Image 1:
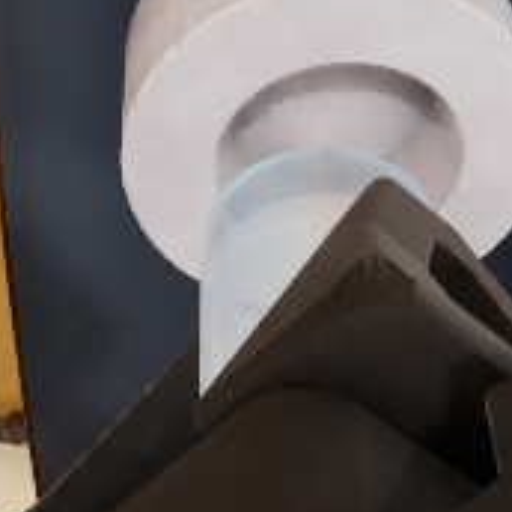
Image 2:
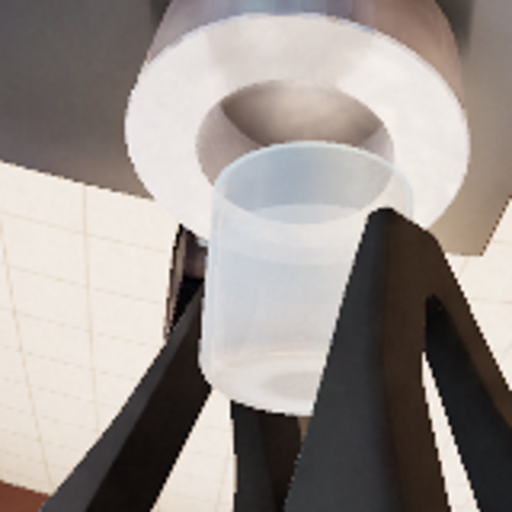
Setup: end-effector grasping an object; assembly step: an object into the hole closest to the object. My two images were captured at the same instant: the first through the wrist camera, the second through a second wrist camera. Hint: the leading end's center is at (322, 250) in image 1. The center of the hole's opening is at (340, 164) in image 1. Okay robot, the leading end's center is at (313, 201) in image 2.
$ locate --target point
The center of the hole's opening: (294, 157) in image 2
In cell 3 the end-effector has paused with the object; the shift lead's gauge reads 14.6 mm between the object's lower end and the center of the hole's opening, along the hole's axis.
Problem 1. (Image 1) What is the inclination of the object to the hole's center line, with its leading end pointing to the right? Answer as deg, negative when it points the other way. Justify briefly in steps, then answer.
Leading end at (322, 250)
10 mm back along its center line: (325, 290)
If it were straight, that would be at (330, 298)
The difference has a component of 3.4 px to the left
At about 7.18 px/mm, that's 3.4 / 7.18 = 0.5 mm
Its rear end leans asin(0.5 / 10) = 3° that way, so its leading end points to the right
Answer: 3
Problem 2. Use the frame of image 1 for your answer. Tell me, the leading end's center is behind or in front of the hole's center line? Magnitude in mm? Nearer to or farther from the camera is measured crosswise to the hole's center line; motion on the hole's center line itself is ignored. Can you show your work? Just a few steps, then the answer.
Image 1: leading end at (322, 250), hole at (340, 164)
Image 2: leading end at (313, 201), hole at (294, 157)
Let g be the gap along the axis, d the offset away from image 1's camera, and s the offset to the right in image 1
s ≈ -4.7 mm
In image 1 it looks 11.9 mm out along the axis: 0.65 g + 0.76 d + 0.01 s = 11.9
In image 2 it looks 7.3 mm out along the axis: 0.69 g - 0.72 d + 0.09 s = 7.3
Solving: g = 14.6 mm, d = 3.2 mm
Answer: Behind, 3.2 mm
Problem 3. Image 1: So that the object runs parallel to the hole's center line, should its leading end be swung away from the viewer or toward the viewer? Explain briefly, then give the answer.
If it were straight, the object would be seen about 44° from end-on
It's seen about 34° from end-on
Its rear end leans 44 - 34 = 10° toward the viewer, so its leading end points away from the viewer
Answer: Toward
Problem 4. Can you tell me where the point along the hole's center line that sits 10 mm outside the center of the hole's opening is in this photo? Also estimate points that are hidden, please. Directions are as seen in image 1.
(348, 208)
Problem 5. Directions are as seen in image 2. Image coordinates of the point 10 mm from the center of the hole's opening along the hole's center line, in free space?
(289, 194)
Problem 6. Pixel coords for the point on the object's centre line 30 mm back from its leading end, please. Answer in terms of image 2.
(308, 356)
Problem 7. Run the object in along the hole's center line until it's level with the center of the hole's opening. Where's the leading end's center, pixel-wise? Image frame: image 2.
(318, 146)
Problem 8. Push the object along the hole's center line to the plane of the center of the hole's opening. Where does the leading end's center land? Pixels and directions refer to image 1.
(312, 185)
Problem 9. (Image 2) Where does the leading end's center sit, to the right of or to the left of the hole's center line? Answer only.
Right
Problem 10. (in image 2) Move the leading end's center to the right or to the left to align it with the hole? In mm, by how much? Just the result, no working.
Left, 4.3 mm
